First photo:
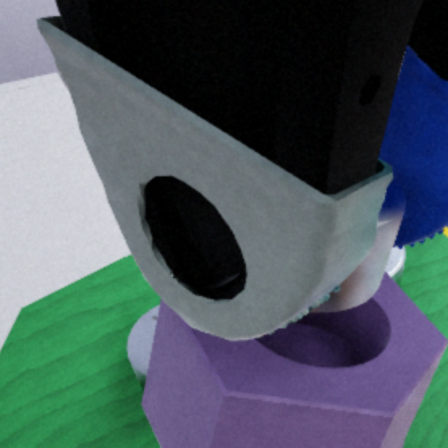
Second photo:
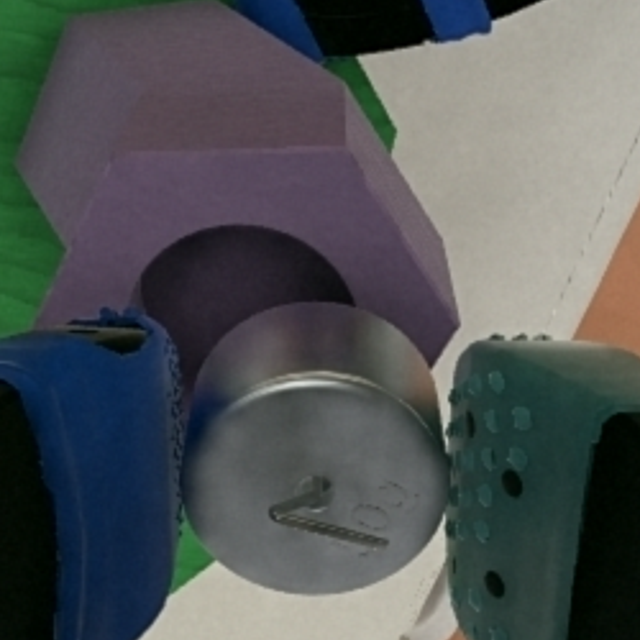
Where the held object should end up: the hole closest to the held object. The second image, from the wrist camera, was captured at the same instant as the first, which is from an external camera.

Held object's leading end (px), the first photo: [298, 263]
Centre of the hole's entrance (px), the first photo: [318, 315]
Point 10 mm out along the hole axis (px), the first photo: [333, 267]
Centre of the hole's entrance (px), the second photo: [242, 334]
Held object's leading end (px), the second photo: [315, 408]
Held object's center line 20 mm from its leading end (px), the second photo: [315, 527]
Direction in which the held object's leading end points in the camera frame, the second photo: [-0.02, -0.49, 0.87]
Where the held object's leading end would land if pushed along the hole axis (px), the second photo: [316, 350]
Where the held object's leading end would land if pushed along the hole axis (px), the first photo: [278, 330]
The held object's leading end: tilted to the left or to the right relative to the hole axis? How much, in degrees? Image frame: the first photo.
Right, 1.6°
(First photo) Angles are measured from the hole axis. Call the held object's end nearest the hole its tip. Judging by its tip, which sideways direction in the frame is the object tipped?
Right
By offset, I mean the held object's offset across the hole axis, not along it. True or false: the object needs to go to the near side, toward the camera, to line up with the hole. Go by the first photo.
False
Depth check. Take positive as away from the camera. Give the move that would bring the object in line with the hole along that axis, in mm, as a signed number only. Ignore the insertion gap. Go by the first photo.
+6.4
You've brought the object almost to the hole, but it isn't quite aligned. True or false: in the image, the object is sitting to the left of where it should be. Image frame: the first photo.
True
